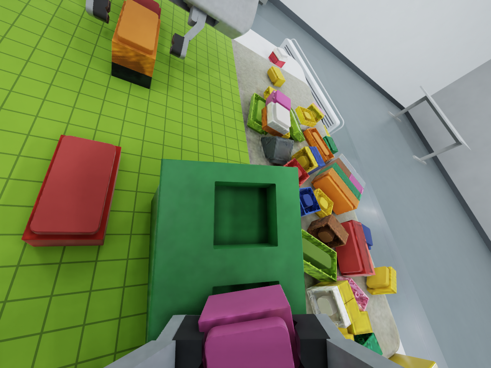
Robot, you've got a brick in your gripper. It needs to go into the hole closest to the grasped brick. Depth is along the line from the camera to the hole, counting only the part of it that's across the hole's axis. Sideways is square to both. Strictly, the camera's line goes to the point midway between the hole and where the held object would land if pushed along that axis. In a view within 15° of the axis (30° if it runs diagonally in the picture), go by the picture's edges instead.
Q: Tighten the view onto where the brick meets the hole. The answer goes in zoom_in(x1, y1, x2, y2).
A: zoom_in(140, 198, 310, 368)
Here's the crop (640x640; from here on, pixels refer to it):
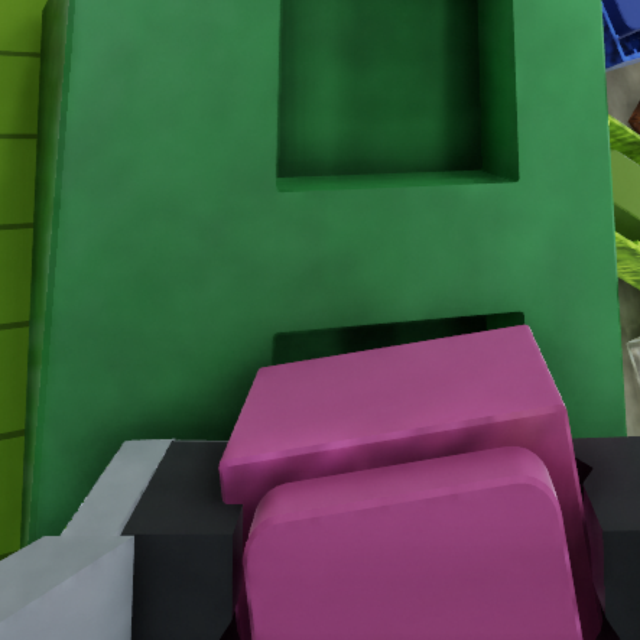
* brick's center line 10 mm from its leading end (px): (417, 554)
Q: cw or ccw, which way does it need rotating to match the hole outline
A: cw
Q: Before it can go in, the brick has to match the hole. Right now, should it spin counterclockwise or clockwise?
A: clockwise
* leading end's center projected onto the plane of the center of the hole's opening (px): (402, 465)
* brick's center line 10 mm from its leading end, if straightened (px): (441, 545)
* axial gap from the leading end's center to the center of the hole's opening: 6.0 mm
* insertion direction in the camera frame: [-0.24, 0.18, 0.95]
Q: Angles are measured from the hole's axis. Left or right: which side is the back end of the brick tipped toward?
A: Left
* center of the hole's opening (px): (404, 465)
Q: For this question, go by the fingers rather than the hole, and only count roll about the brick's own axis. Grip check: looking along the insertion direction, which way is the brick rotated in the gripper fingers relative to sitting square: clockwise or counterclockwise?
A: Counterclockwise
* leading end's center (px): (414, 491)
